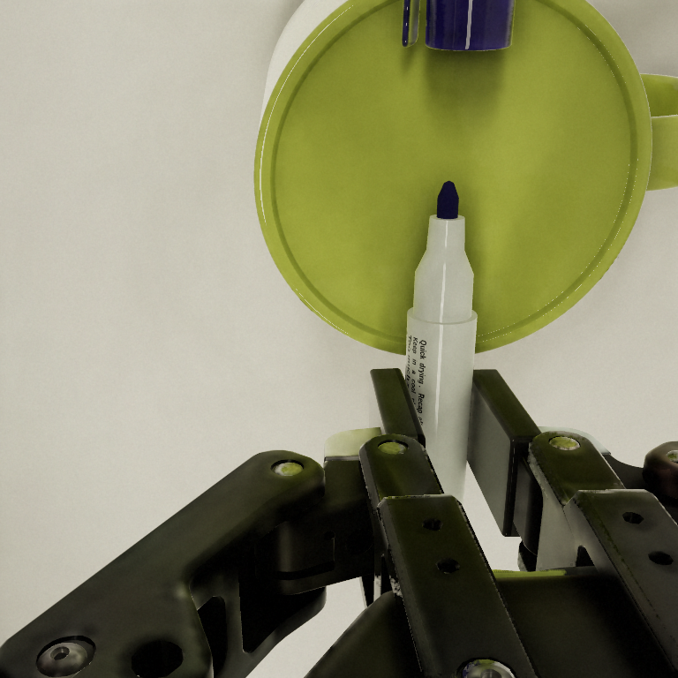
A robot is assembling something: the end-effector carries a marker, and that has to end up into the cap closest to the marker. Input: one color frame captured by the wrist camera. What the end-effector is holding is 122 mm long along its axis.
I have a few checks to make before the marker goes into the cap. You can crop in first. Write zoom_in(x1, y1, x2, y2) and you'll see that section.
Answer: zoom_in(300, 0, 670, 370)
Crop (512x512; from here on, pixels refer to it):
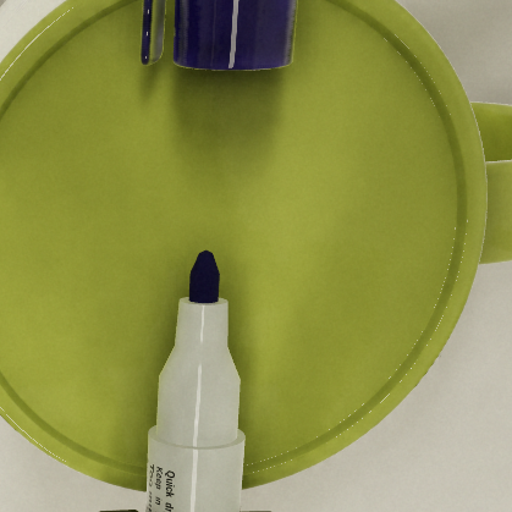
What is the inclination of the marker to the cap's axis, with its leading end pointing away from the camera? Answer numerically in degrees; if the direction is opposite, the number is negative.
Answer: 8.1
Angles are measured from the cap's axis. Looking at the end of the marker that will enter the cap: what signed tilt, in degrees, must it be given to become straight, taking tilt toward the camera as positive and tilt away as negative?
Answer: 8.1°
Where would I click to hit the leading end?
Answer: (206, 249)
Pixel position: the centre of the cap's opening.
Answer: (232, 63)
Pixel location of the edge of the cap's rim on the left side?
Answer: (181, 63)
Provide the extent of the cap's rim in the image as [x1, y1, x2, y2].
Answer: [181, 57, 282, 69]
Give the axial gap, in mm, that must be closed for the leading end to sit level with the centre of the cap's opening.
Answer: 26.1 mm
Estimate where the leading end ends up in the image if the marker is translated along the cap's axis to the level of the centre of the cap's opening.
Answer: (216, 59)
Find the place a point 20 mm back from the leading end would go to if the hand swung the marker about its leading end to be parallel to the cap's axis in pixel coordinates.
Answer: (199, 375)
